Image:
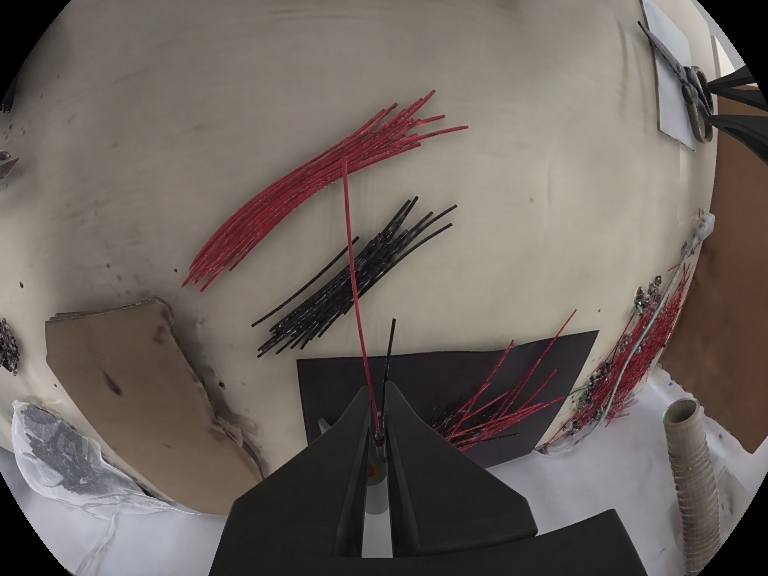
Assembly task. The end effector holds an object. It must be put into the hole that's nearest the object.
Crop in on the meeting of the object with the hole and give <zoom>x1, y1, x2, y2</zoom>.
<zoom>330, 400, 430, 500</zoom>
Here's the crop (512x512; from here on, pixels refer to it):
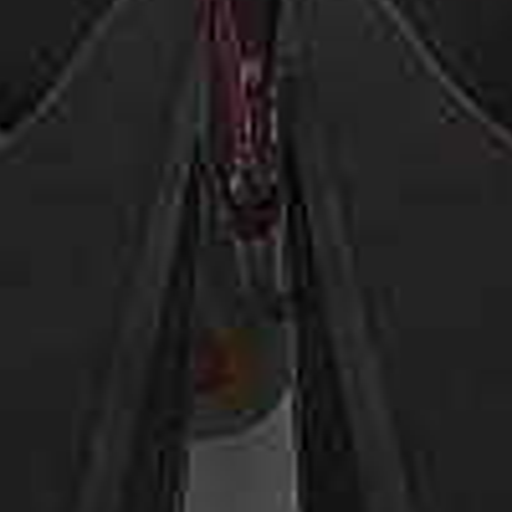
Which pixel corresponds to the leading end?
[264, 291]
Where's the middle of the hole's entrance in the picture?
[199, 361]
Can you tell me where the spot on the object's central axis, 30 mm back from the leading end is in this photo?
[237, 72]
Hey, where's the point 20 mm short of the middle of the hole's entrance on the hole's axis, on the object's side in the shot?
[177, 246]
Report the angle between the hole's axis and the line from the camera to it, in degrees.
29°
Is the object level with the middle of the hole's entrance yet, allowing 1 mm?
yes
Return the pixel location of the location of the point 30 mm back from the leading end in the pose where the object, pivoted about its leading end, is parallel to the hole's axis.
[243, 97]
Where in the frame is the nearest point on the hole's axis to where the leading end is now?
[199, 359]
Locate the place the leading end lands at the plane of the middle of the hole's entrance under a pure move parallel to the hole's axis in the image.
[264, 293]
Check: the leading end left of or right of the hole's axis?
right
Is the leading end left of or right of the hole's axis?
right
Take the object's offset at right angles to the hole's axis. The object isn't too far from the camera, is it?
Yes, it is.
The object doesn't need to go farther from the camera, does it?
No, it doesn't.
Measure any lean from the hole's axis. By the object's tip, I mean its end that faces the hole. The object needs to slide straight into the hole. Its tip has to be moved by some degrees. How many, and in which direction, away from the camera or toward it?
5 degrees, away from the camera.
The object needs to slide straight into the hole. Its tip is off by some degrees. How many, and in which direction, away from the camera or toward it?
5 degrees, toward the camera.
